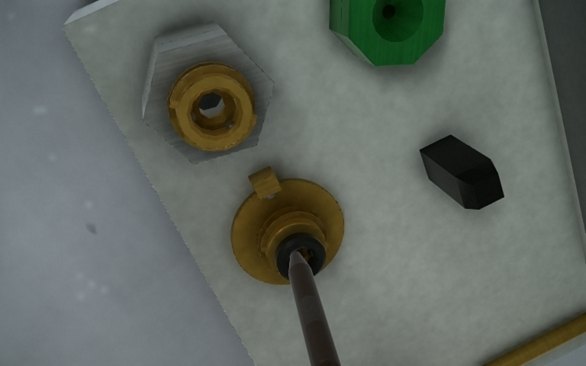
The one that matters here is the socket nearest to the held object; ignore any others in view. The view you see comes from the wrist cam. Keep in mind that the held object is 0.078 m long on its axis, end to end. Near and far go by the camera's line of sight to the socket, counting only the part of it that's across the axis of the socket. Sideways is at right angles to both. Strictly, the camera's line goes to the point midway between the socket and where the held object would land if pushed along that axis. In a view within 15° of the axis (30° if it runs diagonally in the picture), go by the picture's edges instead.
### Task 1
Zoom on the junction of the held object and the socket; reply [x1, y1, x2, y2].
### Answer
[230, 210, 350, 330]
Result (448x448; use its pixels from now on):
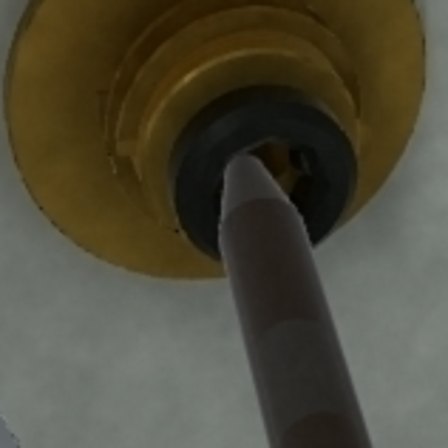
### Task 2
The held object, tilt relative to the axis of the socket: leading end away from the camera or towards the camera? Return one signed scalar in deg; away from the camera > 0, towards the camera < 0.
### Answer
-1
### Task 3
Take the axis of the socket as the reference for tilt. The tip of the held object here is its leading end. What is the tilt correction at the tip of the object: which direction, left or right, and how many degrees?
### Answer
Left, 6°
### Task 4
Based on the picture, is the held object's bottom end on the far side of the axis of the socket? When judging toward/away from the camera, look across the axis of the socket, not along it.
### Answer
No
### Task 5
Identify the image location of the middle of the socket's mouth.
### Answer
[269, 191]
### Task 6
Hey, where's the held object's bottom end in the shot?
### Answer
[243, 169]
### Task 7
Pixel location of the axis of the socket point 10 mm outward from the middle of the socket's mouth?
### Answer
[297, 244]
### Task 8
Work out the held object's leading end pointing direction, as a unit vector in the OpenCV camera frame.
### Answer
[-0.14, -0.42, 0.90]
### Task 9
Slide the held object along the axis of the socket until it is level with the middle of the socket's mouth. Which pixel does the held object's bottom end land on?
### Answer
[236, 156]
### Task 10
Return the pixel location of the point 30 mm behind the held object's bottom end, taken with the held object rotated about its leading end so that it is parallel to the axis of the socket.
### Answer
[333, 345]
